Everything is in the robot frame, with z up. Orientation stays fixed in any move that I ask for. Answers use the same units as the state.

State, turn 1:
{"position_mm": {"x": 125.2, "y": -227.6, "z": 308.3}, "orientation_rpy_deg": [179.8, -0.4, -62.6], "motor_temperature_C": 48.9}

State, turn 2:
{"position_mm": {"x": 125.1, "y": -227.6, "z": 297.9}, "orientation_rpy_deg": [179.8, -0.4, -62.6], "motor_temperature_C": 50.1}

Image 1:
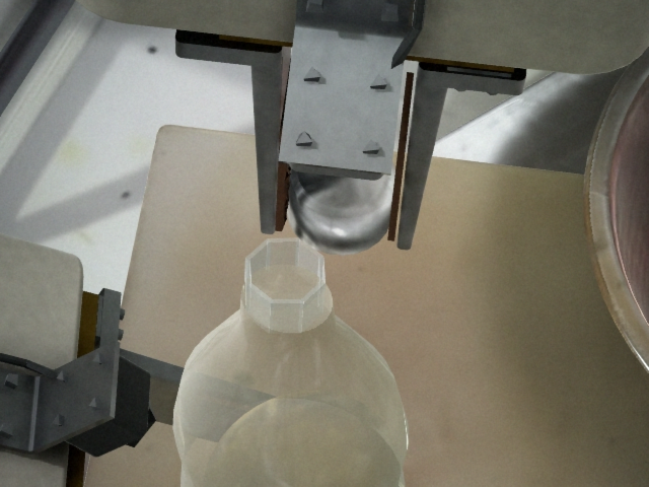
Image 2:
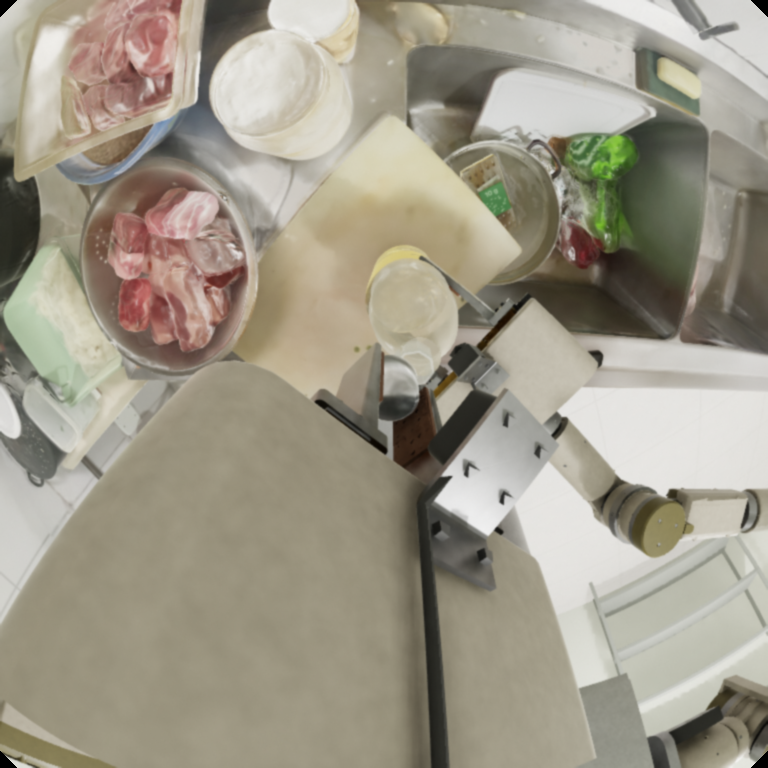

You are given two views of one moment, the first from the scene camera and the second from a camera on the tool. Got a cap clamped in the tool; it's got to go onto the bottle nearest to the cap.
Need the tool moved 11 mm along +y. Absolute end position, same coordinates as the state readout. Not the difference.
{"x": 125.1, "y": -216.6, "z": 297.9}

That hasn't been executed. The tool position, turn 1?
{"x": 125.2, "y": -227.6, "z": 308.3}

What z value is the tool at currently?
297.9
